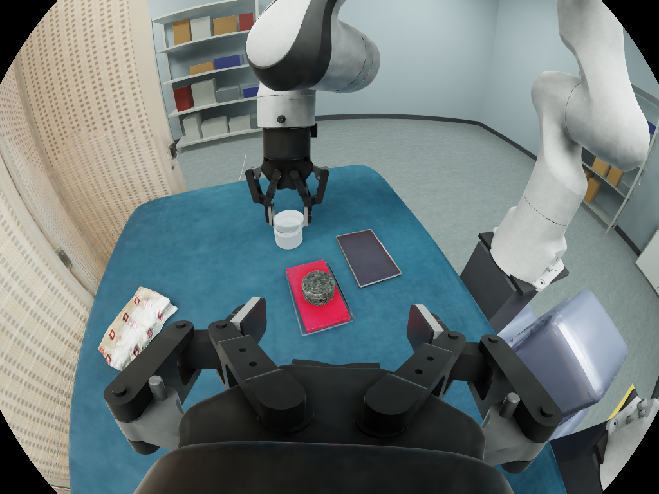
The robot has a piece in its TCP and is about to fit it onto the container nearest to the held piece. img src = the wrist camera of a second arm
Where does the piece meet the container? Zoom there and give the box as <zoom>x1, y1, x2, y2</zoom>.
<zoom>240, 170, 340, 270</zoom>
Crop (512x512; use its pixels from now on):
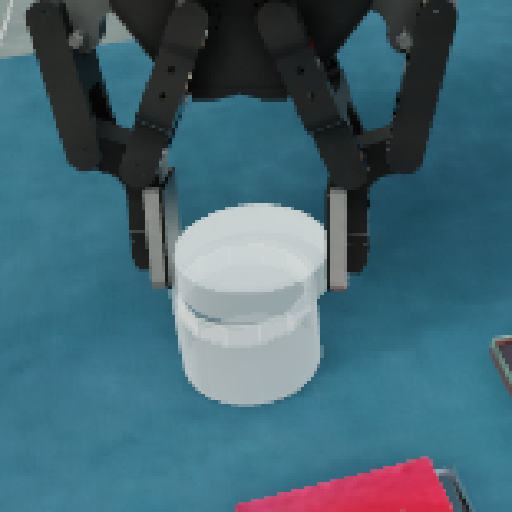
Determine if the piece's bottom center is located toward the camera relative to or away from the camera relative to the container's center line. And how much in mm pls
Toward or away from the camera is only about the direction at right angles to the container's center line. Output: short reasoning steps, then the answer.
Bottom at (254, 274), container at (243, 284)
Gap along the axis ≈ 4.8 mm
Pushed straight on, it lands at (255, 285)
Its miss has a component of 1.9 px toward the camera
Scale that way ≈ 1.78 px/mm
Offset = 1.9 / 1.78 = 1.1 mm
So: 1.1 mm toward
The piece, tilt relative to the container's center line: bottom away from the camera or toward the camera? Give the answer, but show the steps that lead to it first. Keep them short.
Bottom at (254, 274)
10 mm back along its center line: (252, 251)
If it were straight, that would be at (251, 252)
The difference has a component of 0.8 px away from the camera
At about 1.76 px/mm, that's 0.8 / 1.76 = 0.5 mm
Its tail end leans asin(0.5 / 10) = 3° that way, so its bottom points toward the camera
So: Toward
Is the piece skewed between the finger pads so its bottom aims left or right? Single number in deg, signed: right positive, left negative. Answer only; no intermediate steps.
0
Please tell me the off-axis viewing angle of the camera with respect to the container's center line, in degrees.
51
